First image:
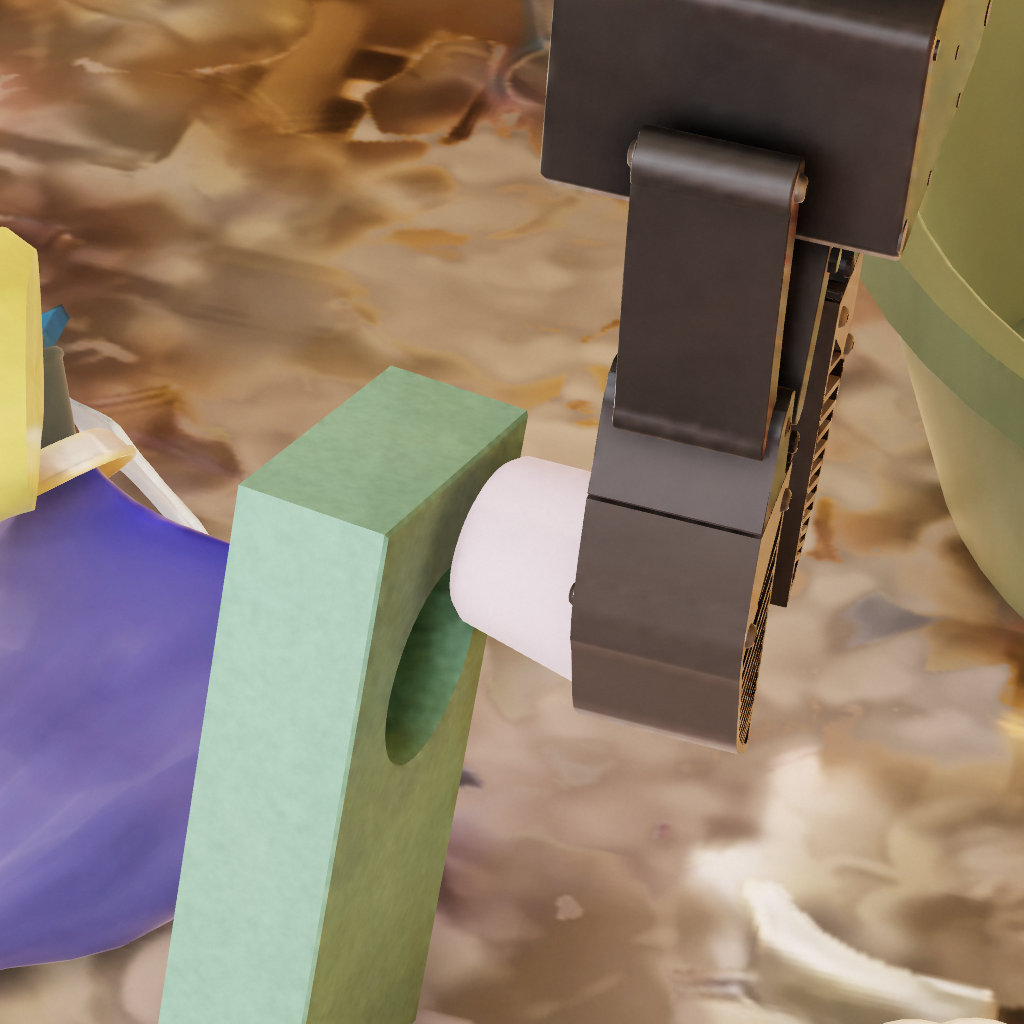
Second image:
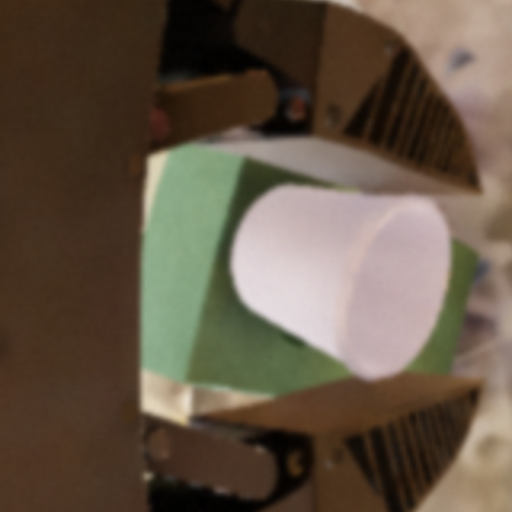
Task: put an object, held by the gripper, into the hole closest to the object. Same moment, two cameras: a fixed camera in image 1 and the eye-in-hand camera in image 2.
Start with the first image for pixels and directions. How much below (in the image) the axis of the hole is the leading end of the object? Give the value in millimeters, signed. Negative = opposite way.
-23.8
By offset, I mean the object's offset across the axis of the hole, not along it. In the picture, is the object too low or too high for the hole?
It's too high in the picture.
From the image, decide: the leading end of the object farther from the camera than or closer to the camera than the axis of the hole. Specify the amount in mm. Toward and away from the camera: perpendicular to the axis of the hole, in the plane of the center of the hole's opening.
closer, 10.8 mm
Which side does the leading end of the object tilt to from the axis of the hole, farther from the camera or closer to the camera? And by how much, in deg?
farther, 4°
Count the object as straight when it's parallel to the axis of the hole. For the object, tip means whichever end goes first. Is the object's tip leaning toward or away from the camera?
It's leaning away from the camera.
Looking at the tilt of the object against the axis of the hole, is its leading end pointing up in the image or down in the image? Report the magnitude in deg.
up, 3°
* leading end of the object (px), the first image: [489, 535]
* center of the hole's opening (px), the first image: [432, 663]
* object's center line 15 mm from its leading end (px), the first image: [567, 566]
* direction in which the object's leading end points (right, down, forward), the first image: [-0.87, -0.34, 0.34]
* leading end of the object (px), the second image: [272, 247]
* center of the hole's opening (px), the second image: [314, 275]
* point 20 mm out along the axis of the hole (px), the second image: [376, 289]
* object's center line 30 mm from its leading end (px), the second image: [372, 281]
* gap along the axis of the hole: 5.4 mm
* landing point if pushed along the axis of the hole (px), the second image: [256, 244]
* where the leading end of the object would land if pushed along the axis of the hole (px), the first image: [461, 526]
